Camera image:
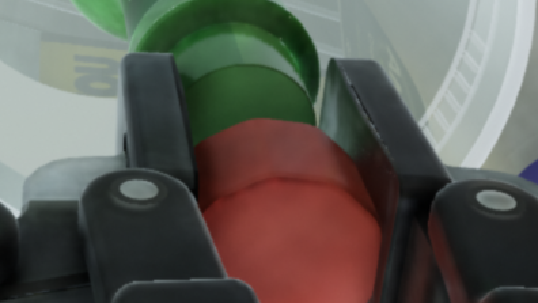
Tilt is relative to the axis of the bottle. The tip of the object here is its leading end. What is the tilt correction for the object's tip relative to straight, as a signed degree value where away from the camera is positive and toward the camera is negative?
-1.5°
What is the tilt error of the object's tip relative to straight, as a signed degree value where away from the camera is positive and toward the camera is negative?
+1.5°
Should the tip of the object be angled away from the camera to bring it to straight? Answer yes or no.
no
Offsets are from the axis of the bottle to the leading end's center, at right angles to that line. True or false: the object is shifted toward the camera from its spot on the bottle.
False
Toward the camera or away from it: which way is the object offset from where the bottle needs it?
Away
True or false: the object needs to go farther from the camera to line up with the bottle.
False
